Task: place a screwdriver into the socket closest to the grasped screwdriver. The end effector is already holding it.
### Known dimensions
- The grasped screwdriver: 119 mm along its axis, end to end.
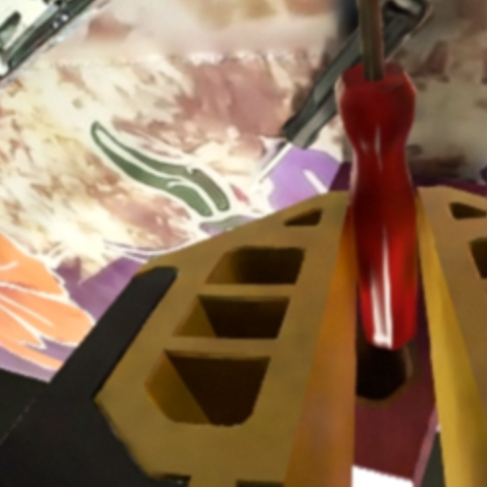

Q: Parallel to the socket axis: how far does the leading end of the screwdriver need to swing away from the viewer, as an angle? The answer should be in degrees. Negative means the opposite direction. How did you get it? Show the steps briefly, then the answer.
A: If it were straight, the screwdriver would be seen about 26° from end-on
It's seen about 35° from end-on
Its back end leans 35 - 26 = 9° away from the viewer, so its leading end points toward the viewer
=> 9
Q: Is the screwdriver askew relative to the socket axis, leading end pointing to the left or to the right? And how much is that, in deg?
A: Left, 2 deg
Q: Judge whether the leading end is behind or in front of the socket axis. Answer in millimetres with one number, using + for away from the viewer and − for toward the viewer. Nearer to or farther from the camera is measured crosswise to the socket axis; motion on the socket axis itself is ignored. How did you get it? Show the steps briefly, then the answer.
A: Leading end at [390, 335], socket at [373, 364]
Gap along the axis ≈ 8.3 mm
Pushed straight in, it lands at [392, 352]
Its miss has a component of 9.0 px away from the viewer
Scale that way ≈ 4.26 px/mm
Offset = 9.0 / 4.26 = 2.1 mm
=> 2.1
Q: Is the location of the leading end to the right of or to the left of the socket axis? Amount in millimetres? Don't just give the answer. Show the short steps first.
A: Leading end at [390, 335], socket at [373, 364]
Gap along the axis ≈ 8.3 mm
Pushed straight in, it lands at [392, 352]
Its miss has a component of 20.9 px to the right
Scale that way ≈ 4.85 px/mm
Offset = 20.9 / 4.85 = 4.3 mm
=> Right, 4.3 mm
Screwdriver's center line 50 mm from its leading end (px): [376, 126]
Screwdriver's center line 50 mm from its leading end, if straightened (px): [371, 165]
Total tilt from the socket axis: 9 deg
